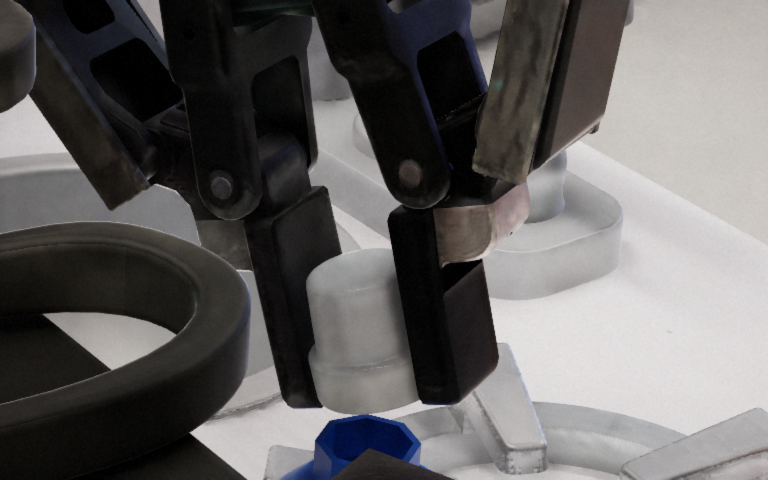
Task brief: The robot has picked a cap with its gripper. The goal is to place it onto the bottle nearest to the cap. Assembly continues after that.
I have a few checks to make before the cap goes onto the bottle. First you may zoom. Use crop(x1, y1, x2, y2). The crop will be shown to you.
crop(210, 190, 500, 480)
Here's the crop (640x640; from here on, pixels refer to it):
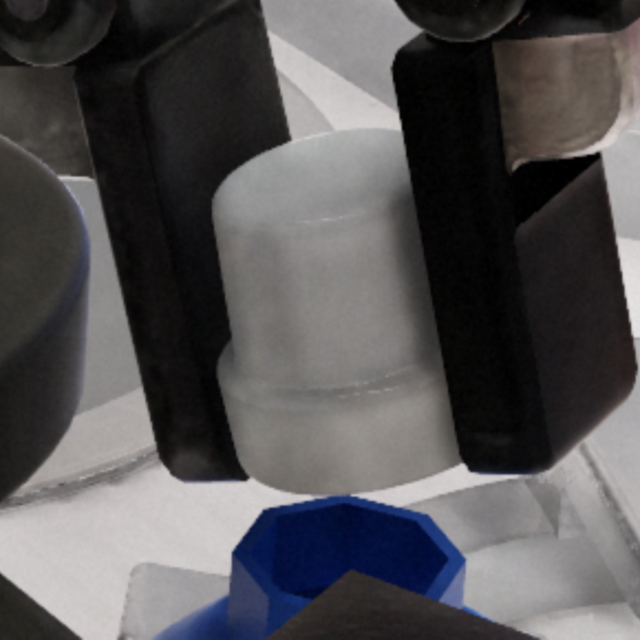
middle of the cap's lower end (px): (383, 427)
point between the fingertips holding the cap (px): (403, 433)
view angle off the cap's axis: 65 degrees
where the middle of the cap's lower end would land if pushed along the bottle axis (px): (374, 558)
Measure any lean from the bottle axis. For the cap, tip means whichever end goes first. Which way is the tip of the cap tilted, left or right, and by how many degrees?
Right, 15 degrees
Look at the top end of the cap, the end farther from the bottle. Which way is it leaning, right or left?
Left
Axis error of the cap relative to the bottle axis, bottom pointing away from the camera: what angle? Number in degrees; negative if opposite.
-5
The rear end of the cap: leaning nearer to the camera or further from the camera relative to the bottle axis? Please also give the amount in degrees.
further, 5 degrees
